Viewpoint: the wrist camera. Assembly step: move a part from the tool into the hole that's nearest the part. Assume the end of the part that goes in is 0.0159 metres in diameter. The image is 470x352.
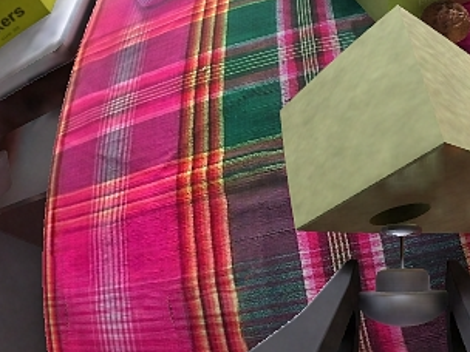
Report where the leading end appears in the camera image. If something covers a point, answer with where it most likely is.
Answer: (401, 224)

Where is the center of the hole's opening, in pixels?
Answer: (400, 214)

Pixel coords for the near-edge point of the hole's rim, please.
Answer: (398, 206)

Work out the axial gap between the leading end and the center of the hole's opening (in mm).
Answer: 3 mm

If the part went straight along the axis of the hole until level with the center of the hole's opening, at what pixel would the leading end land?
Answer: (398, 214)

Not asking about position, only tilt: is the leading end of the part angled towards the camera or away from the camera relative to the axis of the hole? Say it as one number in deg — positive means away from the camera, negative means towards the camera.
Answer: -5.4

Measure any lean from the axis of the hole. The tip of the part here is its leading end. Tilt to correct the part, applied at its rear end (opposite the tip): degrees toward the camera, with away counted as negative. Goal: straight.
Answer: 5.4°
